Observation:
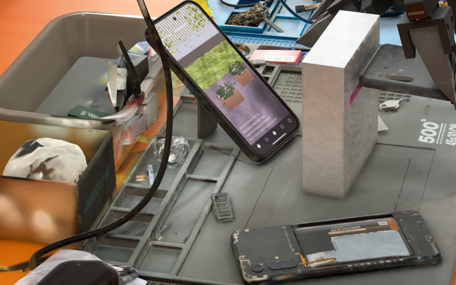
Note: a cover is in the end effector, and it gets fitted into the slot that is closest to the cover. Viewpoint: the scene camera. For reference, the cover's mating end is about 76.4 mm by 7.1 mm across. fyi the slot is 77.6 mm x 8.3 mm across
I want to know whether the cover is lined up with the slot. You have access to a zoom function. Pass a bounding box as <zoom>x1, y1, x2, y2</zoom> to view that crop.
<zoom>306, 0, 456, 150</zoom>
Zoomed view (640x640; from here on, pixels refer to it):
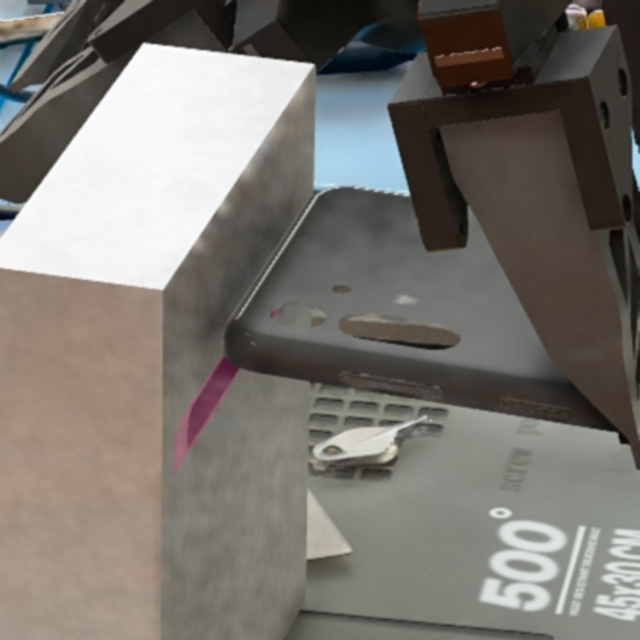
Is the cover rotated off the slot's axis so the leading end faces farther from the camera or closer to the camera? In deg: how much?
1° closer
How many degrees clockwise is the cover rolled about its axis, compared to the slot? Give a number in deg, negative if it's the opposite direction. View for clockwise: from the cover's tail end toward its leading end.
0
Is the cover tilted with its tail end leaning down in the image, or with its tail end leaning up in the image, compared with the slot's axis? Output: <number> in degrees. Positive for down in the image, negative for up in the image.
1
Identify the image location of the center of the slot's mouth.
[242, 345]
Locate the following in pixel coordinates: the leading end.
[264, 269]
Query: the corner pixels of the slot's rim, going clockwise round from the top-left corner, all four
[294, 246], [293, 282], [187, 450], [187, 412]
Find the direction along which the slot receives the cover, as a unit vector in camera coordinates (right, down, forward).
[-0.93, -0.15, 0.32]
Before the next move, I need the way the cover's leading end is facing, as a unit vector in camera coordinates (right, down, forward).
[-0.93, -0.17, 0.31]
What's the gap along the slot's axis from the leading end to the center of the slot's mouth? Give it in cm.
0.24 cm
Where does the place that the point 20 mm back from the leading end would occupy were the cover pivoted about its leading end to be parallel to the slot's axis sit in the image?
[360, 281]
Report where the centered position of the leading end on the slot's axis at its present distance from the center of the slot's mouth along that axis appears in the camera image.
[253, 347]
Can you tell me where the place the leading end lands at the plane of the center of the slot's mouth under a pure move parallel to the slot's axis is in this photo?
[253, 267]
